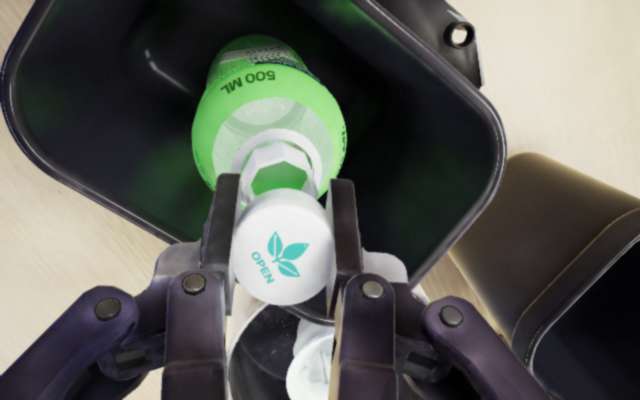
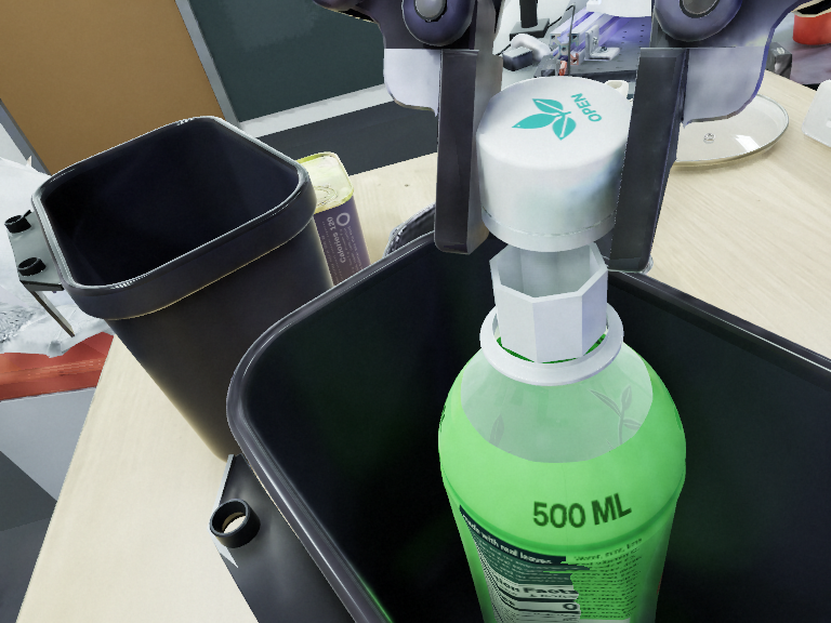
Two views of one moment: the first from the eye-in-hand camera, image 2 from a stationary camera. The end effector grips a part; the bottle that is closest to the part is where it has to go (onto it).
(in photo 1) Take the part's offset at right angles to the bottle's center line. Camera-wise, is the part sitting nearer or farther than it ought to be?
farther
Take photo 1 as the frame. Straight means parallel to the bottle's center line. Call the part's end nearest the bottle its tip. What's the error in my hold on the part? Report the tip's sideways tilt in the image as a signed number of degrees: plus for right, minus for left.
2.9°
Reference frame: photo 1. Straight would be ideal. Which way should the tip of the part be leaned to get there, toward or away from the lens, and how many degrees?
Toward the lens, 9.7°
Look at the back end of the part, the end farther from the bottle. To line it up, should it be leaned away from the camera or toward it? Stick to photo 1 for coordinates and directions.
Away
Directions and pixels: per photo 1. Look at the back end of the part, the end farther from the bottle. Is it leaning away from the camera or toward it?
Toward it
